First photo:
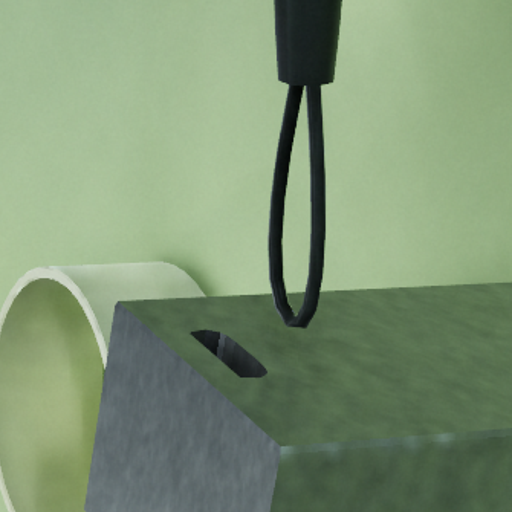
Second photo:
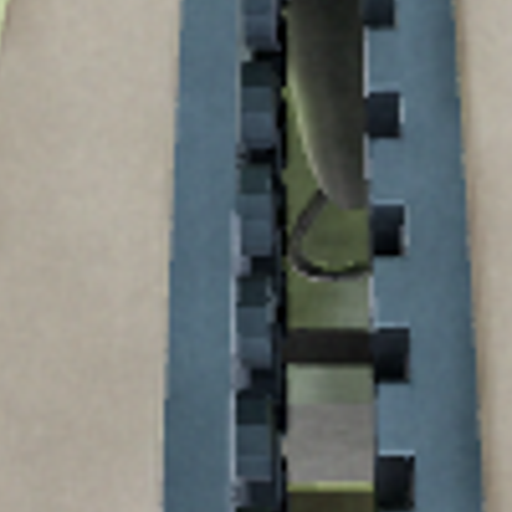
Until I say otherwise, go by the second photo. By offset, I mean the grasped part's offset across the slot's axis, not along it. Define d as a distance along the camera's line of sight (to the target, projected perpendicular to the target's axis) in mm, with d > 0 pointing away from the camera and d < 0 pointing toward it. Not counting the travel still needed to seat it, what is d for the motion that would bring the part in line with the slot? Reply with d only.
-6

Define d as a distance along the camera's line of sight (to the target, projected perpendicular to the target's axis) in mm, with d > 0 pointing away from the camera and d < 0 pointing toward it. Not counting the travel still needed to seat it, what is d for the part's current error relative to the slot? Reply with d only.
6

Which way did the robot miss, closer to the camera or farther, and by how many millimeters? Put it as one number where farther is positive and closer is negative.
+6 mm

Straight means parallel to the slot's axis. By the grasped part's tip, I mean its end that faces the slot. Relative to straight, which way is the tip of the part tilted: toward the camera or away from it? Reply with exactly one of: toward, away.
away
